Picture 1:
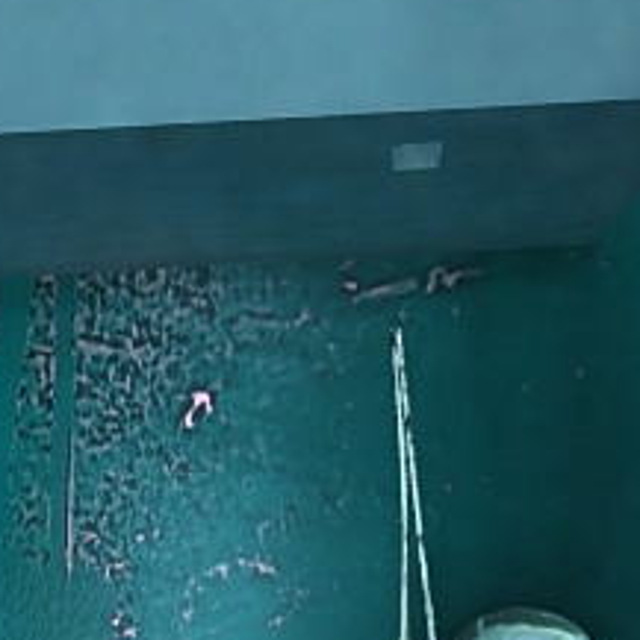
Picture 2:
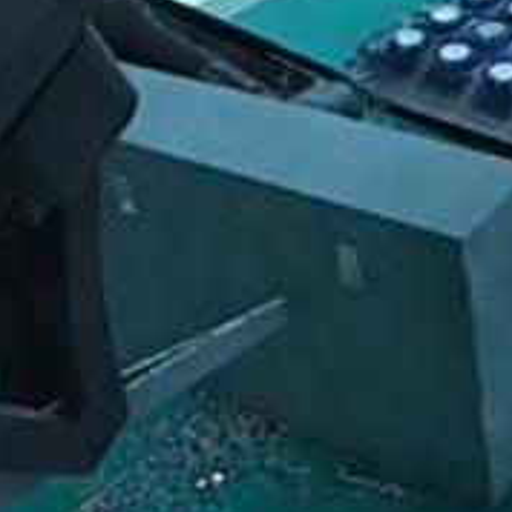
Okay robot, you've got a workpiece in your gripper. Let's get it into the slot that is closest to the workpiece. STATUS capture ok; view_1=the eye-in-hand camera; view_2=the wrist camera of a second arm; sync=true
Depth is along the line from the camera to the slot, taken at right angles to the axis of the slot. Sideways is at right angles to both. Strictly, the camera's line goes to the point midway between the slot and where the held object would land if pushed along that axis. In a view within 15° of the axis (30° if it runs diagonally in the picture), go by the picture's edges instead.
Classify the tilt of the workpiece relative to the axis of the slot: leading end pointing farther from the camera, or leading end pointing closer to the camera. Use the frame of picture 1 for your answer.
Farther
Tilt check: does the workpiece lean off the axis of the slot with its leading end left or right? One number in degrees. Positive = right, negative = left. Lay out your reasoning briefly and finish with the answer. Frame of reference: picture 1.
Leading end at (396, 335)
30 mm back along its center line: (412, 605)
If it were straight, that would be at (413, 604)
The difference has a component of 0.3 px left
At about 9.21 px/mm, that's 0.3 / 9.21 = 0.0 mm
Its tail end leans asin(0.0 / 30) = 0° that way
Answer: 0
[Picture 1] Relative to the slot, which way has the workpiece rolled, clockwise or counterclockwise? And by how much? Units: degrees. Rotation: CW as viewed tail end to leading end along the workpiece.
2° counterclockwise
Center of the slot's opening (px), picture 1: (416, 156)
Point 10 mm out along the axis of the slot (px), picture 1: (422, 250)
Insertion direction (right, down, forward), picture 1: [-0.06, -0.99, -0.09]
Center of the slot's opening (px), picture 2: (348, 265)
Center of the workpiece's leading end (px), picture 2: (282, 310)
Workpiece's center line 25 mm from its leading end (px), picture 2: (203, 356)
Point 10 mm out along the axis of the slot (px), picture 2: (321, 291)
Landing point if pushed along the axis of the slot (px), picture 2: (335, 260)
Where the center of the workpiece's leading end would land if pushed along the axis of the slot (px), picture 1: (385, 157)
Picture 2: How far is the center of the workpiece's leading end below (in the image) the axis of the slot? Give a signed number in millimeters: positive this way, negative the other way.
-2.8
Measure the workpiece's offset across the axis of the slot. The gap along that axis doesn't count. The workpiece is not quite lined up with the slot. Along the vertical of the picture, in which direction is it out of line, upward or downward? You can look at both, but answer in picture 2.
Upward
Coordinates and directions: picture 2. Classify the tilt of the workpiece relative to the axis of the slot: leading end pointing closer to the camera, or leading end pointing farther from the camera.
Farther
